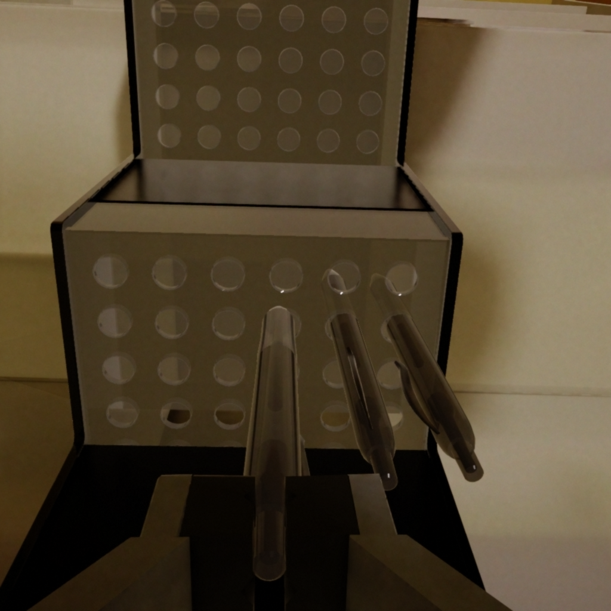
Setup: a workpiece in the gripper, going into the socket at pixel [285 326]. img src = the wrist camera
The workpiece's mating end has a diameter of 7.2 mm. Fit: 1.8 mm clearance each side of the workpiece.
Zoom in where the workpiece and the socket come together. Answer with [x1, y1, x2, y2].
[210, 220, 370, 380]
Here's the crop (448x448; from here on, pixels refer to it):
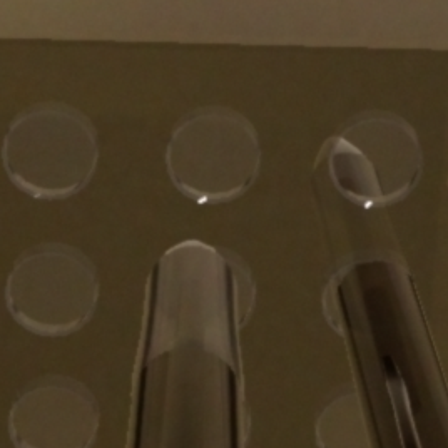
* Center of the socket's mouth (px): [210, 298]
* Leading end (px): [193, 252]
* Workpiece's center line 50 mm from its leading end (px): [187, 383]
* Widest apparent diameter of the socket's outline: 85 px
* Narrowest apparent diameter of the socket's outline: 76 px
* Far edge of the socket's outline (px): [208, 336]
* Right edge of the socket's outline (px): [252, 299]
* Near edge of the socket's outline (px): [211, 259]
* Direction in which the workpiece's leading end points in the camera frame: [-0.03, -0.25, 0.97]
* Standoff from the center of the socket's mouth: 6.2 mm
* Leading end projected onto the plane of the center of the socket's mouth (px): [193, 233]
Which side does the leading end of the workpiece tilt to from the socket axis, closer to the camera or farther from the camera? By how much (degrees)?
Farther, 9 degrees
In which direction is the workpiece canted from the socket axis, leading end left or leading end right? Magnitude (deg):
0 degrees
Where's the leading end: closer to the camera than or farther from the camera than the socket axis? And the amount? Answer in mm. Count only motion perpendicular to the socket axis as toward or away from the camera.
Closer, 9.1 mm
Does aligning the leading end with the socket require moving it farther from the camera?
Yes
